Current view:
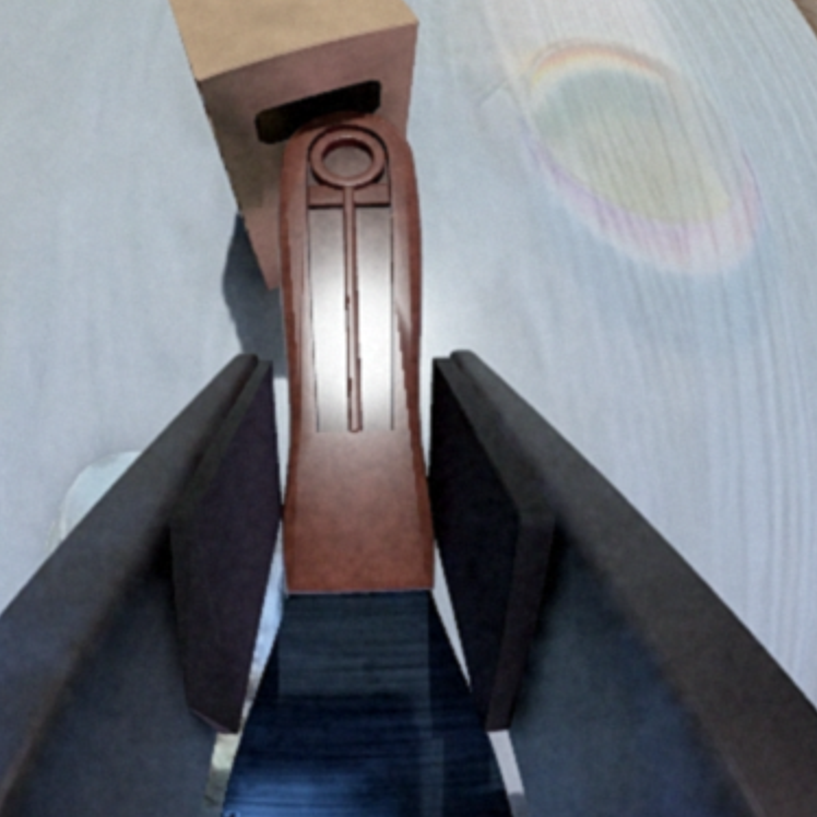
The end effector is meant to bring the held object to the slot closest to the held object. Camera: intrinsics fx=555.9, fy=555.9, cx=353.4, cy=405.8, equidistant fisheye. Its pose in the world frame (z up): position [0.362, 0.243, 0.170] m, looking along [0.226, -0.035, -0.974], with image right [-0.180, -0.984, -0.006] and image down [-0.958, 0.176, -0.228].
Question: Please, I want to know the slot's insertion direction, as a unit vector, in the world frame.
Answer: [0.98, 0.19, 0.00]

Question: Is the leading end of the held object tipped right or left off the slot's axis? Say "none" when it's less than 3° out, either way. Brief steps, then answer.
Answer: Leading end at [346, 122]
50 mm back along its center line: [351, 321]
If it were straight, that would be at [439, 306]
The difference has a component of 84.7 px left
At about 5.27 px/mm, that's 84.7 / 5.27 = 16.1 mm
Its tail end leans asin(16.1 / 50) = 19° that way, so its leading end points right
Answer: right

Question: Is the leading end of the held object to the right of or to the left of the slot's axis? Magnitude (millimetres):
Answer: 4.3 mm right

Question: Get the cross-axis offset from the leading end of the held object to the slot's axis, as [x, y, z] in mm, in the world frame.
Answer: [-1.0, 5.5, 4.2]

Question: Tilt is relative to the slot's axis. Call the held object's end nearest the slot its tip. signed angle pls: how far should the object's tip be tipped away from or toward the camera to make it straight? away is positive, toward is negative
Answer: -6°

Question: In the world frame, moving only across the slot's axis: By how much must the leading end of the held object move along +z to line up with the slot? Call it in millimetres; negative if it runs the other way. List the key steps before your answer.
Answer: Move right ≈ -4.3 mm, along [0.18, -0.95, 0.27]
Move to the far side ≈ -5.6 mm, along [0.05, -0.27, -0.96]
z: -4.3 × 0.27 + -5.6 × -0.96 = 4.2 mm
Answer: 4.2

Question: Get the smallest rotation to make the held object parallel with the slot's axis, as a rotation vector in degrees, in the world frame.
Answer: [0, 0, 20]

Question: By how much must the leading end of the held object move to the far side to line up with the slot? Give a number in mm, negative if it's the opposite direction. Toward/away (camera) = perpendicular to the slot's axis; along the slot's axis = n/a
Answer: -5.6
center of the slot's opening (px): [319, 112]
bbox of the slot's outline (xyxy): [252, 77, 381, 148]
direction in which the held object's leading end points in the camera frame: [-0.02, -0.97, 0.23]
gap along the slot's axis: 1.6 mm
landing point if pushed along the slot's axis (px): [344, 117]
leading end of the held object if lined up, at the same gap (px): [322, 116]
